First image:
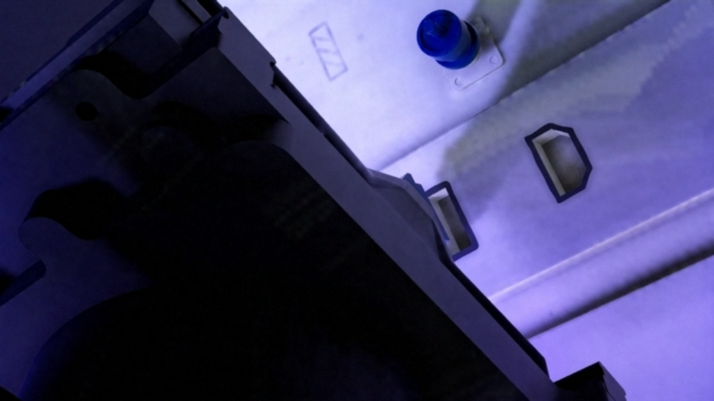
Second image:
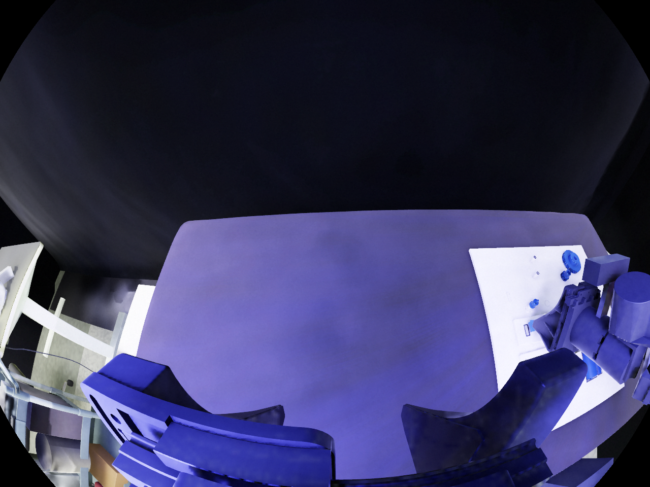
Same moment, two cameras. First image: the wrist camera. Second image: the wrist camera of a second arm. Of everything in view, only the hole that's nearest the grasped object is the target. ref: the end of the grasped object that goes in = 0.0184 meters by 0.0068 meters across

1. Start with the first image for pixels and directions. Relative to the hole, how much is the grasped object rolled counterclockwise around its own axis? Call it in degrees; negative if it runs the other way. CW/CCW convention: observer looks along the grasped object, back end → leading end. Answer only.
3
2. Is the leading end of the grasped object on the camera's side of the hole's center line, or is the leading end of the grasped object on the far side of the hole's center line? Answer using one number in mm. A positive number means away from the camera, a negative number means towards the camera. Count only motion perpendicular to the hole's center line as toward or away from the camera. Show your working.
The first image: leading end at [425, 217], hole at [447, 221]
The second image: leading end at [530, 327], hole at [526, 330]
Let g be the gap along the axis, d the offset away from the first image's camera, and s the offset downward in the first image
s ≈ 0.1 mm
In the first image it looks 6.3 mm out along the axis: 0.36 g + 0.93 d = 6.3
In the second image it looks 7.7 mm out along the axis: 0.66 g - 0.47 d - 0.58 s = 7.7
Solving: g = 13.0 mm, d = 1.7 mm
So: 1.7
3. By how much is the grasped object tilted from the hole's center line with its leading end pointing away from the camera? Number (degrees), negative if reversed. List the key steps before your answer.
If it were straight, the grasped object would be seen about 23° from end-on
It's seen about 22° from end-on
Its back end leans 23 - 22 = 1° towards the camera, so its leading end points away from the camera
So: 1
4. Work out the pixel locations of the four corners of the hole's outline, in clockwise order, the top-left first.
[424, 198], [445, 186], [472, 245], [450, 256]
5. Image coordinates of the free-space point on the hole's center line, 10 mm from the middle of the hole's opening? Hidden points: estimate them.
[435, 219]
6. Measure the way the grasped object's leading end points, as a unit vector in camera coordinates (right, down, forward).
[0.45, 0.08, 0.89]
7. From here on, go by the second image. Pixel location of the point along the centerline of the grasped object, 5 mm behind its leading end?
[531, 326]
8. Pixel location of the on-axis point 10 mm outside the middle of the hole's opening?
[530, 328]
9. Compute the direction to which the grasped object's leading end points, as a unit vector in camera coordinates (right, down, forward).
[0.08, 0.59, 0.80]
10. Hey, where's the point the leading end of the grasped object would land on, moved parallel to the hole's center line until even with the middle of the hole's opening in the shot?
[526, 329]
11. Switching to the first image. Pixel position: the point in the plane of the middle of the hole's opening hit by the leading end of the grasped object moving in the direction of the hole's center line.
[442, 220]
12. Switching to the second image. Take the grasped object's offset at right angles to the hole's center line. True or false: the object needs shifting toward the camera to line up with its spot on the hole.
False
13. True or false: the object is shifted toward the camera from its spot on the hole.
True
